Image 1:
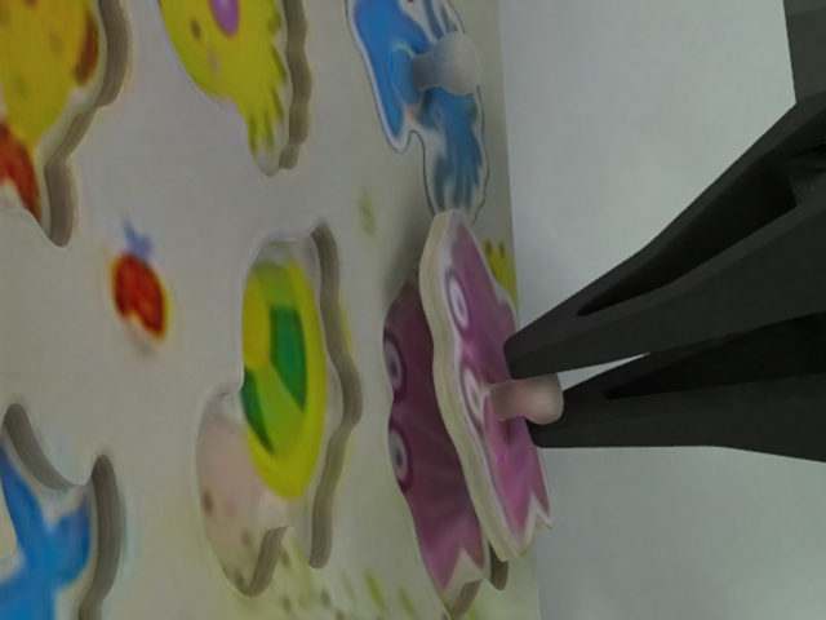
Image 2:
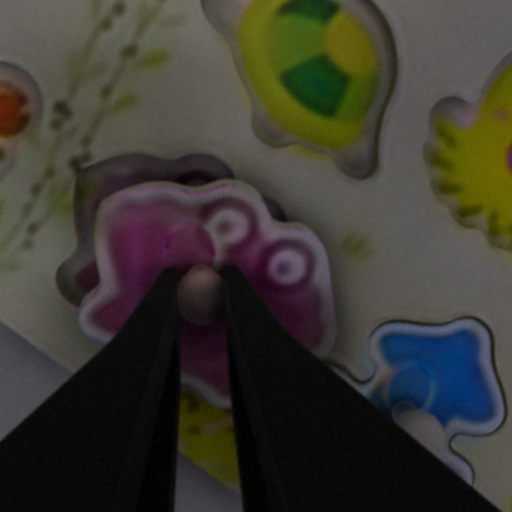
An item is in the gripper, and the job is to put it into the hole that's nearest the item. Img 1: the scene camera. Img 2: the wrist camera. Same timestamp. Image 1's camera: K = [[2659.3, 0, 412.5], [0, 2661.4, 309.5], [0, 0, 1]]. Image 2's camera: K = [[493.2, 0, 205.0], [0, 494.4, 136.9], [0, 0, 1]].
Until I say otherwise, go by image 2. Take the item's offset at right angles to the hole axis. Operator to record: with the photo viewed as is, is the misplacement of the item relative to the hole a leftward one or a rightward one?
Rightward
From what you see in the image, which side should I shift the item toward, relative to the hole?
The left
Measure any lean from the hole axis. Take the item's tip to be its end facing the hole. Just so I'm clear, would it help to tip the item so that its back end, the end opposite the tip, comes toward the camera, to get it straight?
Yes
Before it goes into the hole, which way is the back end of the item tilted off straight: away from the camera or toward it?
The back end is tilted 5° away from the camera.
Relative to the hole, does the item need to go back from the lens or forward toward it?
Forward toward the lens, 4 mm.
